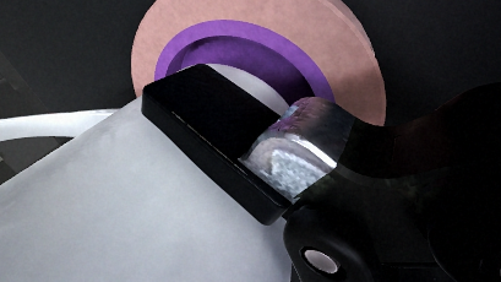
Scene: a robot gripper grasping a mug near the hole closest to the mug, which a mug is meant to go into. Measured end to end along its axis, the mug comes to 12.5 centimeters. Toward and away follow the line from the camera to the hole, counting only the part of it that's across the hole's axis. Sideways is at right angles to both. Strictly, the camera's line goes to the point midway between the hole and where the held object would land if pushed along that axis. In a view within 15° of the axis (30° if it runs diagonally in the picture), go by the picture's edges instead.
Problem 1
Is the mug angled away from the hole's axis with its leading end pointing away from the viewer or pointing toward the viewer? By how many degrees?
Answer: toward, 1°
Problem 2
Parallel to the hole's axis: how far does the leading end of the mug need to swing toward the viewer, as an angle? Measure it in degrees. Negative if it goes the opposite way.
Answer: -1
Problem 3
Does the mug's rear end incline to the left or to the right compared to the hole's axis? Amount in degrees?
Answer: left, 1°
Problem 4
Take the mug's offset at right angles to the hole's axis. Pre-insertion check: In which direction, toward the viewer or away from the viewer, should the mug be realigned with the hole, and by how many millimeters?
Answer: Toward the viewer, 9 mm
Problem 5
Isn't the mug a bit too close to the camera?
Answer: No
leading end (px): (225, 128)
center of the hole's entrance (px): (232, 114)
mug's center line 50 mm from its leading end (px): (166, 221)
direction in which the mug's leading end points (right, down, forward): [0.42, -0.53, 0.73]
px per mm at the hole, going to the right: 2.1
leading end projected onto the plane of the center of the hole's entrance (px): (226, 126)
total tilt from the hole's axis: 1°
